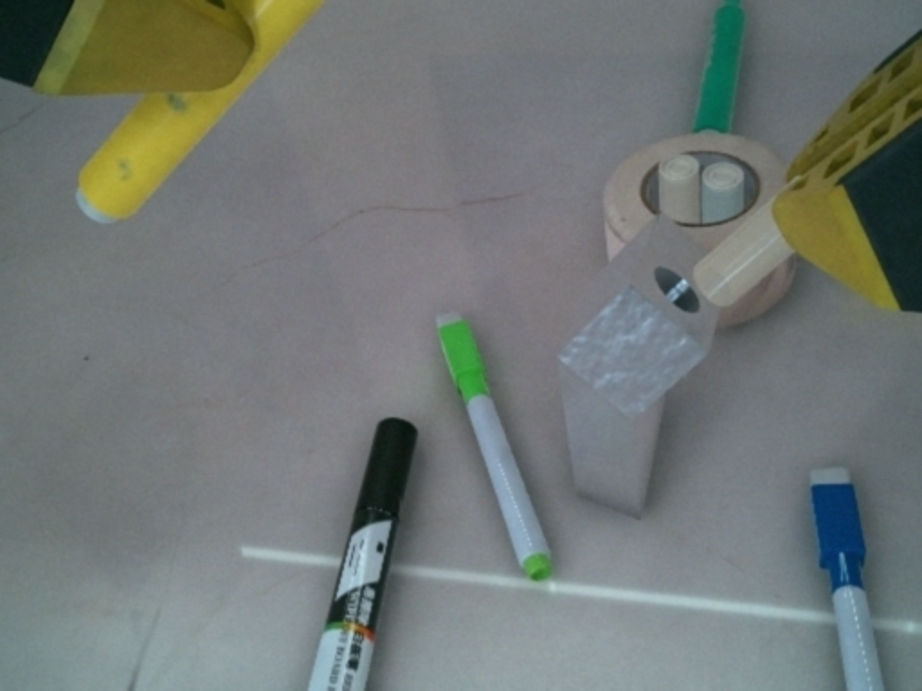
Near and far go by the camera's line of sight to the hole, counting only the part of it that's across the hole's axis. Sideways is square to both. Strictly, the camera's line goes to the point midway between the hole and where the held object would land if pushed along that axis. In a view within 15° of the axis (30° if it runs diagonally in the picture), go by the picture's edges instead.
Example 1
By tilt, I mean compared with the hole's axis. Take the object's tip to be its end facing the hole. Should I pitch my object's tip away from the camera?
No.

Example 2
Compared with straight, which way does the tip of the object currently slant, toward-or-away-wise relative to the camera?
Away from the camera

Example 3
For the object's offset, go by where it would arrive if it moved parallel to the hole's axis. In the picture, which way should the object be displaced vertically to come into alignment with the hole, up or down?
Up

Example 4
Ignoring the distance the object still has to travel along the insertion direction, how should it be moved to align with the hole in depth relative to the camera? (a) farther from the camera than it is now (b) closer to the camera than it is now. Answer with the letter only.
b

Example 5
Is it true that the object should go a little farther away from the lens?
No
